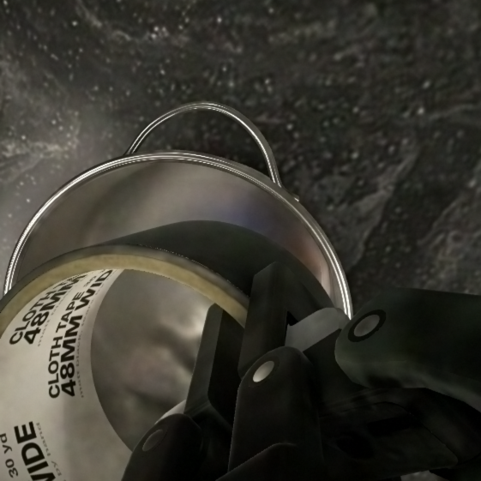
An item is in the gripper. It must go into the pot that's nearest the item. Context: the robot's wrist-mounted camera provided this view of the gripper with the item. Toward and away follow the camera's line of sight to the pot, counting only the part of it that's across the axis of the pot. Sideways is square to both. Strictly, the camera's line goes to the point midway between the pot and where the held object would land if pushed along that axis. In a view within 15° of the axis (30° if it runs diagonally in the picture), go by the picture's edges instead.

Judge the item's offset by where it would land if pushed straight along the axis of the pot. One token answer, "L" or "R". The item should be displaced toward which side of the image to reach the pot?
L
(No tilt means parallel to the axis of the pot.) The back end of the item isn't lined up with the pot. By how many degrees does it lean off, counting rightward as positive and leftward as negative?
-12°
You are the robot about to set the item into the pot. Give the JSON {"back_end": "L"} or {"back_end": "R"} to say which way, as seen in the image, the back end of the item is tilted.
{"back_end": "L"}
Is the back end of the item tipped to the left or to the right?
left
